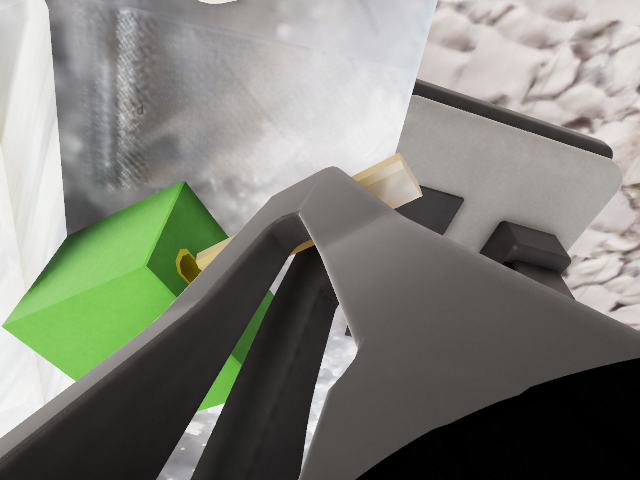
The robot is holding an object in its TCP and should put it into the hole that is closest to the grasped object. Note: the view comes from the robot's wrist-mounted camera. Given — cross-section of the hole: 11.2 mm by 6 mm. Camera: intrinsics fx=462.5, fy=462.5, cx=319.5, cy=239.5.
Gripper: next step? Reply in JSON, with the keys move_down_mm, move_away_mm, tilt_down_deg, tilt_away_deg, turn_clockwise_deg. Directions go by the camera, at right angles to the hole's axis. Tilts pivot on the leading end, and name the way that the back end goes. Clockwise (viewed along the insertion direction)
{"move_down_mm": 0.4, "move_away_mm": -0.3, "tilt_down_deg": 3, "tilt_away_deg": 5, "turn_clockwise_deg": 9}

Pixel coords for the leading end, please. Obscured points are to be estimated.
x=212, y=269

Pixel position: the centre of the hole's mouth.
x=198, y=277

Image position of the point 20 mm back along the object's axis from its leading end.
x=293, y=230

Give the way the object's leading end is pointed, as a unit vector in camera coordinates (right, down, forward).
[-0.85, 0.39, 0.36]

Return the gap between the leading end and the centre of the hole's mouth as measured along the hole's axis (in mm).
4

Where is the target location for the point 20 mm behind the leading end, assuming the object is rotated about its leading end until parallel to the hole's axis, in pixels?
x=299, y=234

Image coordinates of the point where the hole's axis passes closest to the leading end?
x=212, y=272

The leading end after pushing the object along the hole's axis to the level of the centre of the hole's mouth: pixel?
x=198, y=275
